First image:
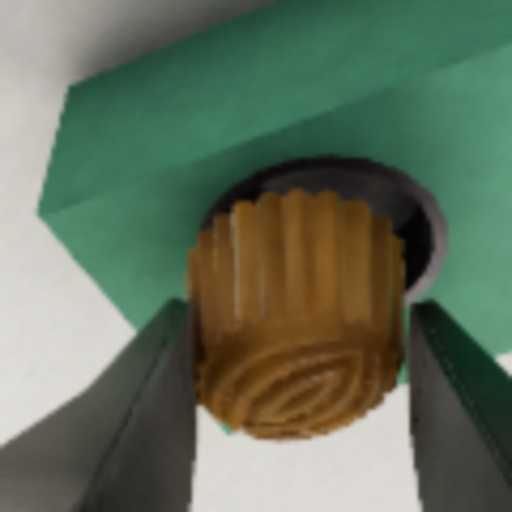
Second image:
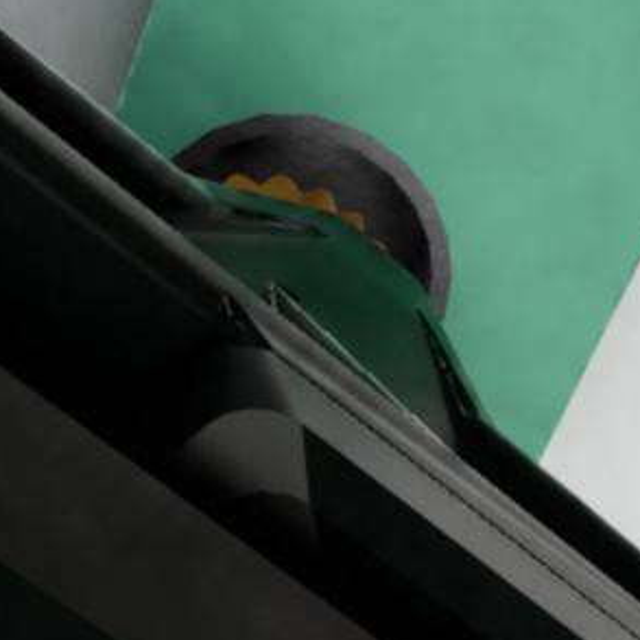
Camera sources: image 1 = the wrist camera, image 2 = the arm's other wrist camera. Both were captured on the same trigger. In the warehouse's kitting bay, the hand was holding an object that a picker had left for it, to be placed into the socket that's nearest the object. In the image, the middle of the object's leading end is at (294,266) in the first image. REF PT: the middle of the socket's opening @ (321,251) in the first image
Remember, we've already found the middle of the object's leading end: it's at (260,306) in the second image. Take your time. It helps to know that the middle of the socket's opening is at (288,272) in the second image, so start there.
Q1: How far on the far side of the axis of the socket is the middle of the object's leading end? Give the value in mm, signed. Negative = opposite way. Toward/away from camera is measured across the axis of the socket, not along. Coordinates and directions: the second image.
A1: 2.7

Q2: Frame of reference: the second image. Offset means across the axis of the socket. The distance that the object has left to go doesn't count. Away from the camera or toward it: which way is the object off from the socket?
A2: away

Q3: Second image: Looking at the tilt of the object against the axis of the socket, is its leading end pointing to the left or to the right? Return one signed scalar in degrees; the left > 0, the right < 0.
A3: 1
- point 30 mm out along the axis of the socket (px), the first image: (323,432)
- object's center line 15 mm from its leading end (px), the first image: (296,353)
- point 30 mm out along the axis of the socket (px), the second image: (270,433)
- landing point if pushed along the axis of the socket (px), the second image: (262,292)
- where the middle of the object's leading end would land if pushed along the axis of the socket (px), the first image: (294,251)

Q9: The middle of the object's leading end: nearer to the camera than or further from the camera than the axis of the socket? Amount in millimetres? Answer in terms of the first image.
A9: 0.1 mm nearer

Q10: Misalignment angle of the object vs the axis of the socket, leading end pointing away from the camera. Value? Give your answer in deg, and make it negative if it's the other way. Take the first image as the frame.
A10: 0
